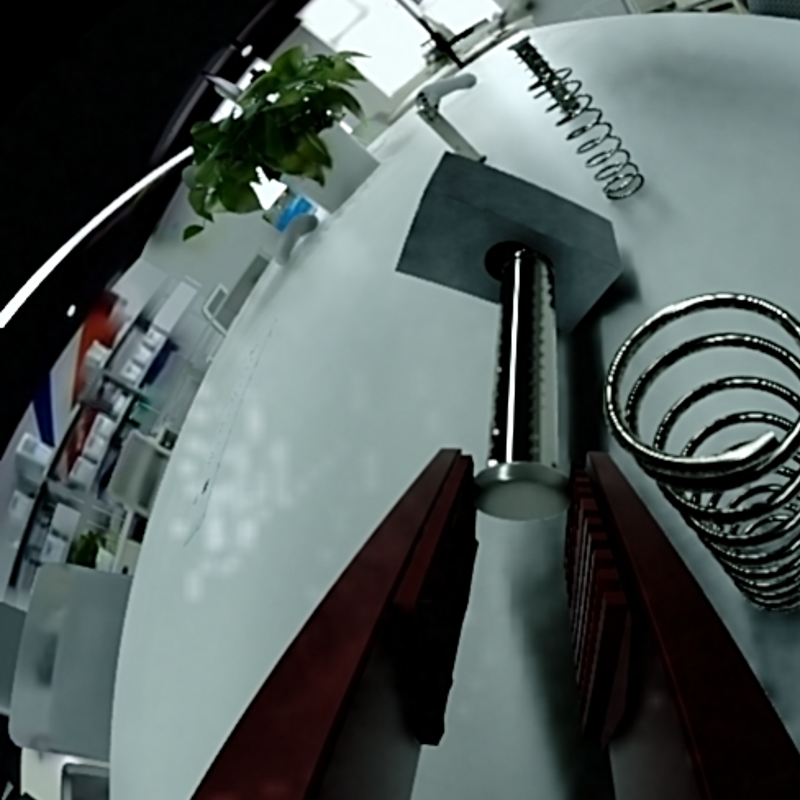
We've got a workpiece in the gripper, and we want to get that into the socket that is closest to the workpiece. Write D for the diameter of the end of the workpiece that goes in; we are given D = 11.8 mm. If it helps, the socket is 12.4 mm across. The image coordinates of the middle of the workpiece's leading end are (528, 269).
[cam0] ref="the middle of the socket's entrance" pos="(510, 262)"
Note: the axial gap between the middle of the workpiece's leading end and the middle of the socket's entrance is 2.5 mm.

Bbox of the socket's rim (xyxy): [484, 241, 536, 282]
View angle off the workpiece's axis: 37°
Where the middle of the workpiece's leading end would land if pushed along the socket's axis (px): (528, 263)
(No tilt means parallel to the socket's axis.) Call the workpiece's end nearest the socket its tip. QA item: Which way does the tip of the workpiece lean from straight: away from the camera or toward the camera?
The tip leans 2° toward the camera.
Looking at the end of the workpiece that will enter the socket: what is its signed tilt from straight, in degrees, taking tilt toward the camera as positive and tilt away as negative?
2°
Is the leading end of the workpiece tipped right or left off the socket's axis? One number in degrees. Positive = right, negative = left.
-1
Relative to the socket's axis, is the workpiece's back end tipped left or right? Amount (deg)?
1° right
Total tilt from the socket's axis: 3°
